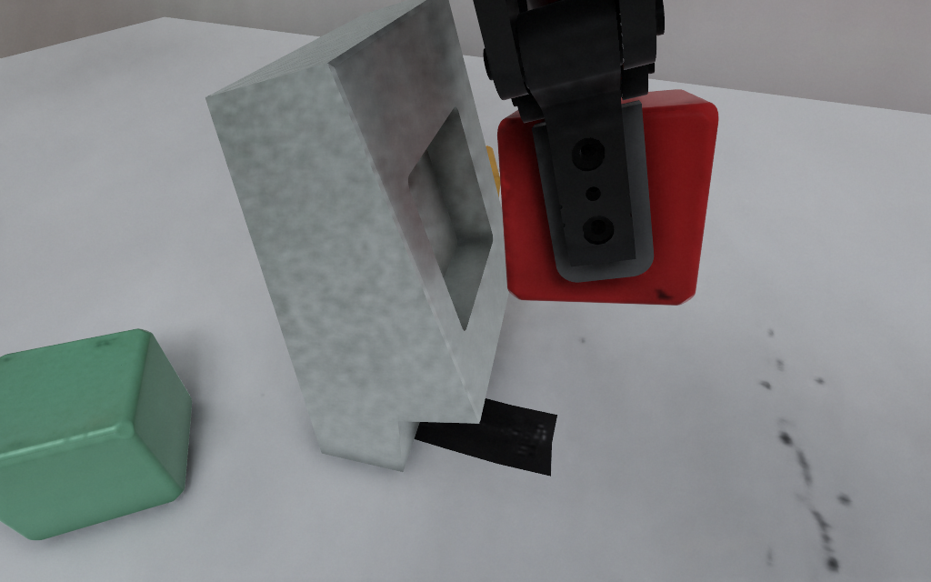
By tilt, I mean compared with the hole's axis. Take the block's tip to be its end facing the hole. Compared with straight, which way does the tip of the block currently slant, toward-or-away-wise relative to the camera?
Toward the camera
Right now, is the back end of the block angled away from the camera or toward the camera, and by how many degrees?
Away from the camera, 2 degrees
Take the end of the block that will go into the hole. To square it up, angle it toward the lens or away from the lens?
Away from the lens
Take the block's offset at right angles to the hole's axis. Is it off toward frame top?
Yes
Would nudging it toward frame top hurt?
Yes
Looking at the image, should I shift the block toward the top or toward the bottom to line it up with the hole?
Shift it toward the bottom of the image.
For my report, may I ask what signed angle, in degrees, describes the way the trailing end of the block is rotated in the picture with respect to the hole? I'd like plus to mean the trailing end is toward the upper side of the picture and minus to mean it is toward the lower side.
-6°
